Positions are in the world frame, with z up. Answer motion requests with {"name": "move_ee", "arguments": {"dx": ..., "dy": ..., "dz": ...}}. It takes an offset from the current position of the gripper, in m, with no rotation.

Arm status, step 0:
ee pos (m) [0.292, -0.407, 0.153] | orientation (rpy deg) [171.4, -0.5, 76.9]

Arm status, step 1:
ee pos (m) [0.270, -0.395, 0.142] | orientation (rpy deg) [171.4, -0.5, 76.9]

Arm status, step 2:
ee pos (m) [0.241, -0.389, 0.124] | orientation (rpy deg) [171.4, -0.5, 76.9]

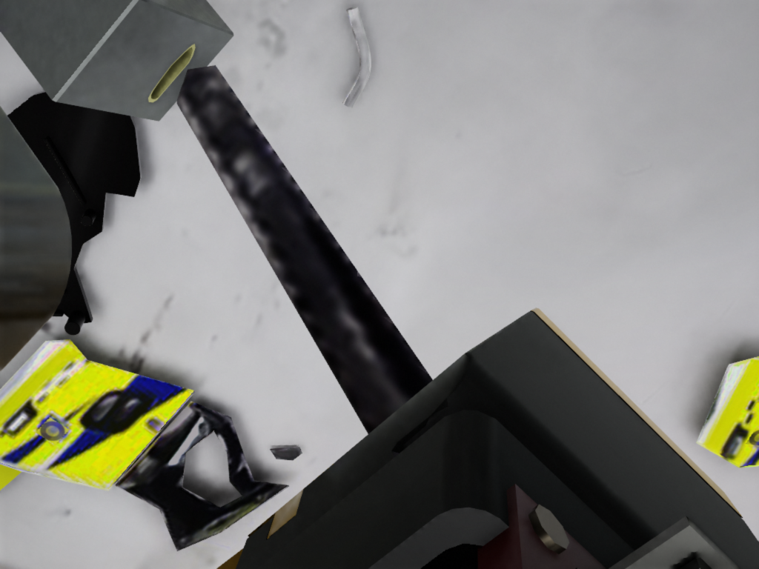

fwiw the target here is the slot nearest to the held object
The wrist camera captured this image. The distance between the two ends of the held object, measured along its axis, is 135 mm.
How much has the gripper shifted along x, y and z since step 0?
[-0.051, 0.018, -0.029]
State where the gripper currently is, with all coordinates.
[0.241, -0.389, 0.124]
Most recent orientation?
[171.4, -0.5, 76.9]
